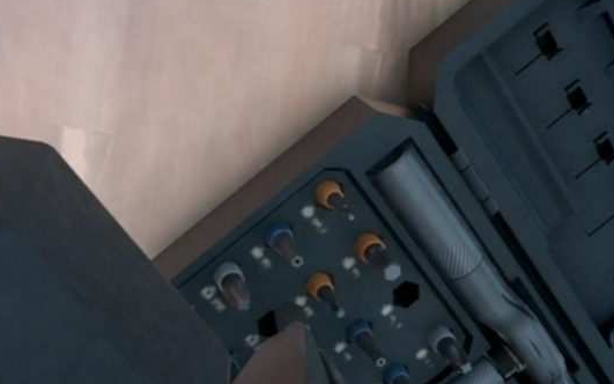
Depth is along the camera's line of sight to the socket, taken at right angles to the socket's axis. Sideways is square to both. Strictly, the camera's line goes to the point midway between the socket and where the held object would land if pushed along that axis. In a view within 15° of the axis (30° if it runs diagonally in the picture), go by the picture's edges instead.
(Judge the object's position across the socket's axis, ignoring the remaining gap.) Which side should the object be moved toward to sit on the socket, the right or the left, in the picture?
left

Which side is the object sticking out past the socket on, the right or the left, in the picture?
right

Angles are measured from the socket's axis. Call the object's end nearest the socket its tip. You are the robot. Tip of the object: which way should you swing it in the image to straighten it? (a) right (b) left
b

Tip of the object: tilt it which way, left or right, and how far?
7° to the left

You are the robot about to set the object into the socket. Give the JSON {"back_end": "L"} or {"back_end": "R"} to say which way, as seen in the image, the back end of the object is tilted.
{"back_end": "L"}

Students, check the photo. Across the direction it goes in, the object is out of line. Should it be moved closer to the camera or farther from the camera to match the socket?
Farther
